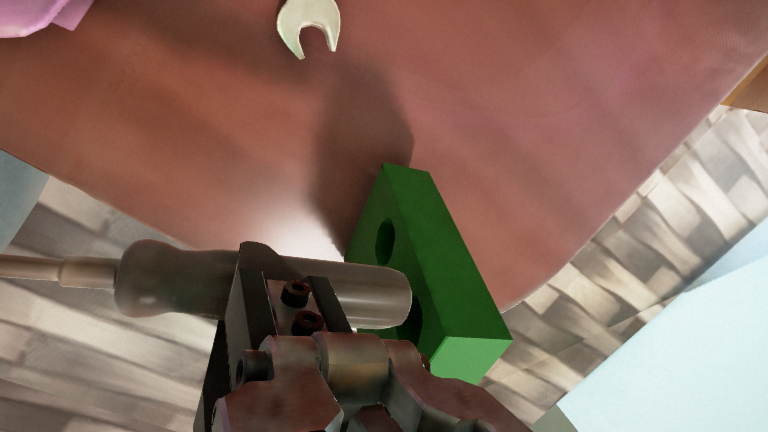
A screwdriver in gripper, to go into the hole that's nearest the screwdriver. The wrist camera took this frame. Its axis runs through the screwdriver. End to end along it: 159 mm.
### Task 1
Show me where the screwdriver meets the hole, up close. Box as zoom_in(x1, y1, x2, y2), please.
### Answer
zoom_in(130, 32, 530, 432)
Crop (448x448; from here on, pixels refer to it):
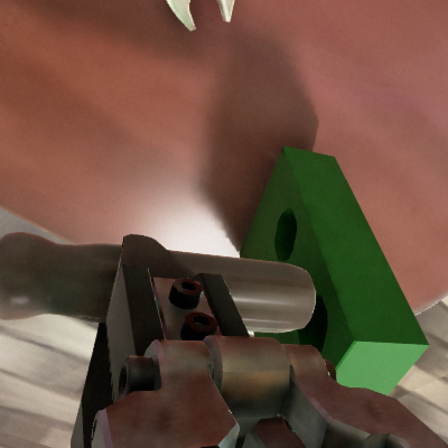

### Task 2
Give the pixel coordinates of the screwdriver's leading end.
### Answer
[305, 299]

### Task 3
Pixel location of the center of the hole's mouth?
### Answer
[311, 324]

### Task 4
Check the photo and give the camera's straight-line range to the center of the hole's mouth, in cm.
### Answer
16.5 cm

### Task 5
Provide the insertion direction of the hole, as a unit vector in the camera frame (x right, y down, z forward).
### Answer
[0.92, 0.15, 0.37]

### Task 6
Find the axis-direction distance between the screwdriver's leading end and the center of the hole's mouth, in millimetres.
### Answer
7.9 mm

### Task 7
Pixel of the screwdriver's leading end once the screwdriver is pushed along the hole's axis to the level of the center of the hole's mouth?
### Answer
[328, 301]

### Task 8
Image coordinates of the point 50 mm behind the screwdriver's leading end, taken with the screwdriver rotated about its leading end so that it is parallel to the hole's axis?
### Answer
[137, 285]

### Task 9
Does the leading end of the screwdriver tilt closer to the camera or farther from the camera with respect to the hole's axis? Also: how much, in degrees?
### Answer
Farther, 5.8°

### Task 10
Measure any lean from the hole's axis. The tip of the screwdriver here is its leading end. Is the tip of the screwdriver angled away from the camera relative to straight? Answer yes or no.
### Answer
yes

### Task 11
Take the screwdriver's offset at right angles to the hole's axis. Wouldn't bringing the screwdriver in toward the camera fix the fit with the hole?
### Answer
No

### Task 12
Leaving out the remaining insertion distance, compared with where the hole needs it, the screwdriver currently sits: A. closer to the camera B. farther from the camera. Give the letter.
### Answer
A

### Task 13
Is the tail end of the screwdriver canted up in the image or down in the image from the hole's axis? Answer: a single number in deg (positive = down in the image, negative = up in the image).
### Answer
0.2

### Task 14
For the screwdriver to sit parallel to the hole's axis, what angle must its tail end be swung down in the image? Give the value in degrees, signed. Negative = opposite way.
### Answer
-0.2

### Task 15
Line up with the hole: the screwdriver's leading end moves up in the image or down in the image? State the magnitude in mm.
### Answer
Down, 7.5 mm

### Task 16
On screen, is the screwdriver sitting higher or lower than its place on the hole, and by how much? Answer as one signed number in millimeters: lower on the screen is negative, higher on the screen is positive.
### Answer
+7.5 mm

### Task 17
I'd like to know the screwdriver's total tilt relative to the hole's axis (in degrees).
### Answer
5.8°
